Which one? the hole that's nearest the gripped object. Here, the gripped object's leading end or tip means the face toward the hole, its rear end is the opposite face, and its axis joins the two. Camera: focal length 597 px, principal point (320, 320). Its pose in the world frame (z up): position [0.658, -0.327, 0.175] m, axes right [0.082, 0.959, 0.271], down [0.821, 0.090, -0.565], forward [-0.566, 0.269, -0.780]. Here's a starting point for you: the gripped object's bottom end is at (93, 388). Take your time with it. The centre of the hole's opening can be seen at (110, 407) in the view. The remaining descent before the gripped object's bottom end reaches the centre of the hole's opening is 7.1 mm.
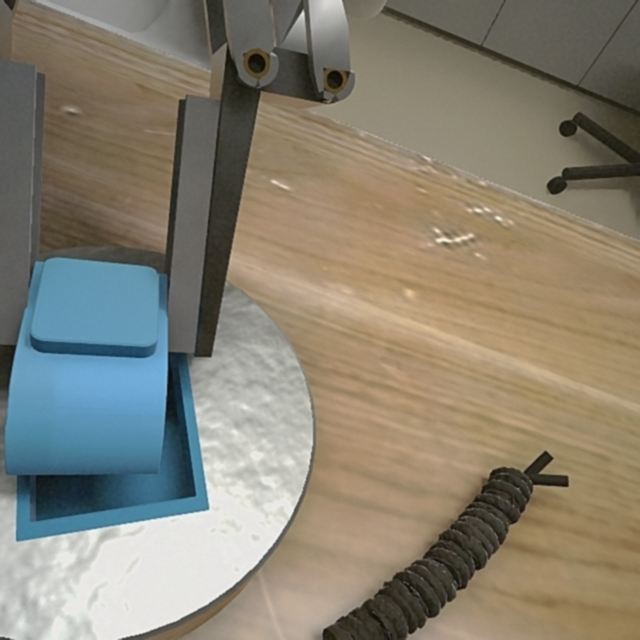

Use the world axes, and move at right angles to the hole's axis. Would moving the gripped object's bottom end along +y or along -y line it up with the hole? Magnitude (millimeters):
4.0 mm +y

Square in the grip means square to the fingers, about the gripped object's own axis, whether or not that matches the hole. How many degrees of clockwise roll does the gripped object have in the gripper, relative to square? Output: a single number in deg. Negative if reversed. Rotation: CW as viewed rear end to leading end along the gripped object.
1

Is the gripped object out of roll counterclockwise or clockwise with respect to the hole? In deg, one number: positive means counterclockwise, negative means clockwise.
-7

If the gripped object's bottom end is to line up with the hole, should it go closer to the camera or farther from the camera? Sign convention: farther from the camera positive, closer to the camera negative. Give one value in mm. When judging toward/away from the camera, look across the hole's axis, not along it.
-1.9

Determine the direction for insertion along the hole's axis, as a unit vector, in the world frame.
[0.00, 0.00, -1.00]

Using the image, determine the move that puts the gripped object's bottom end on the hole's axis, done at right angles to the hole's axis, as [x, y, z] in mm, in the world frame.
[1.3, 4.0, 0.0]

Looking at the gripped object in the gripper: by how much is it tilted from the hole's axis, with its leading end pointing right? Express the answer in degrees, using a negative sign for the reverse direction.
-3

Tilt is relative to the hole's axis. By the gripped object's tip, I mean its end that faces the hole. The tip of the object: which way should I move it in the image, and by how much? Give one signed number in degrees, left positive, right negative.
-3°

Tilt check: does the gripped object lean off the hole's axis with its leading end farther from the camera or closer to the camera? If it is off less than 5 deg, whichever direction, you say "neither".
Closer

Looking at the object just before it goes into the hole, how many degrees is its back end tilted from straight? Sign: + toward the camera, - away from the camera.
-9°

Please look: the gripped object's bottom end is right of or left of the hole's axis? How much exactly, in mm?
3.8 mm left

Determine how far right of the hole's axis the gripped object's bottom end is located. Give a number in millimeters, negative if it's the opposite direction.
-3.8

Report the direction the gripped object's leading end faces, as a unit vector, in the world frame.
[0.15, -0.03, -0.99]

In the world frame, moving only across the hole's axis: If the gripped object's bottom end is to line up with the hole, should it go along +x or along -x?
+x

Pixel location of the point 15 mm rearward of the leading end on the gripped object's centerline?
(95, 349)

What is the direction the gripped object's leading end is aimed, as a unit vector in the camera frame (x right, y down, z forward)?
[-0.29, 0.68, 0.67]

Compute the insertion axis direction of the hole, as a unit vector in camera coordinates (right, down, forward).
[-0.27, 0.56, 0.78]

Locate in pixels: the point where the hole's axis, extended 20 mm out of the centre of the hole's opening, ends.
(109, 368)

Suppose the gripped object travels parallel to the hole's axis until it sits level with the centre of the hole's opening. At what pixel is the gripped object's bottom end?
(94, 401)

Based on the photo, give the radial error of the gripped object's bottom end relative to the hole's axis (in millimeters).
4.2
